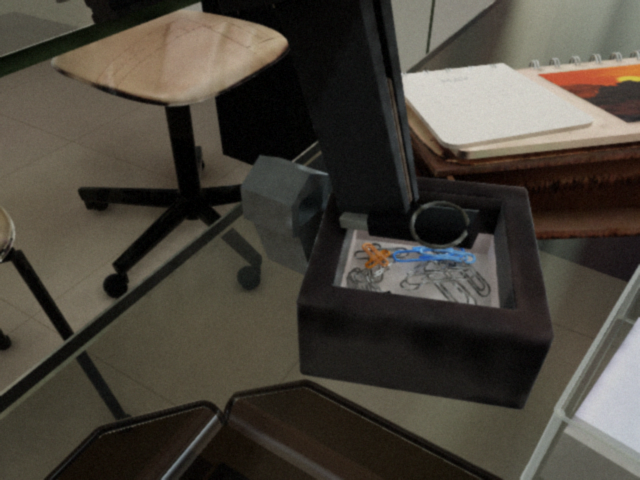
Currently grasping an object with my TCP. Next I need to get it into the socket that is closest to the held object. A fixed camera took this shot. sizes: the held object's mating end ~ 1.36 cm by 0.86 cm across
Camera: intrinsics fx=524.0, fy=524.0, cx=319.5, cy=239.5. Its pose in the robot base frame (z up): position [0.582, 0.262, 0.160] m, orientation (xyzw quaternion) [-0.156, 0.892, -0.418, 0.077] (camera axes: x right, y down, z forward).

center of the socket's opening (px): [311, 205]
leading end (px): [346, 214]
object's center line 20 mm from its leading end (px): [397, 220]
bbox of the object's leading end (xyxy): [338, 201, 354, 228]
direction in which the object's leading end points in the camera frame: [-0.87, -0.13, 0.47]
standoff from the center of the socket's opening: 17.4 mm
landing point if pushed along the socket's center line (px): [307, 200]
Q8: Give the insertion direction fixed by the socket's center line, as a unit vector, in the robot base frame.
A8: [0.98, -0.22, 0.00]
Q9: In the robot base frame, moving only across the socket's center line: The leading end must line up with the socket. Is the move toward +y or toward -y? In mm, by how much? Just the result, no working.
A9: -y, 2.0 mm
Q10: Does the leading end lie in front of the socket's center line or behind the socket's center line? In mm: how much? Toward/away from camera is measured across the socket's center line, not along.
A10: in front, 4.1 mm
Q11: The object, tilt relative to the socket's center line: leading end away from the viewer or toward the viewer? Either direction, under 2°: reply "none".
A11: away
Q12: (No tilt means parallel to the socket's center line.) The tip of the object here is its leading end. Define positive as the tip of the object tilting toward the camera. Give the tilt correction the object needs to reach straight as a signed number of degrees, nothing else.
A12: 3
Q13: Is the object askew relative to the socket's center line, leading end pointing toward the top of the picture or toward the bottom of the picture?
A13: down
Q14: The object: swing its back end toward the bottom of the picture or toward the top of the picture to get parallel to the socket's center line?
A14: down
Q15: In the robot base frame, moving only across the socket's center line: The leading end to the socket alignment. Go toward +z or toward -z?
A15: -z
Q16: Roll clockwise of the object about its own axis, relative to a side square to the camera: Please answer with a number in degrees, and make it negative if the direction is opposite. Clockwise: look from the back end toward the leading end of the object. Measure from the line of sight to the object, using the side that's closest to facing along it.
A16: -34
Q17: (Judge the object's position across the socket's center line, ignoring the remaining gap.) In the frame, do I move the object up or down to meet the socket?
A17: down
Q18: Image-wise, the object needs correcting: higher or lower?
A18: Lower
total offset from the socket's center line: 4.4 mm
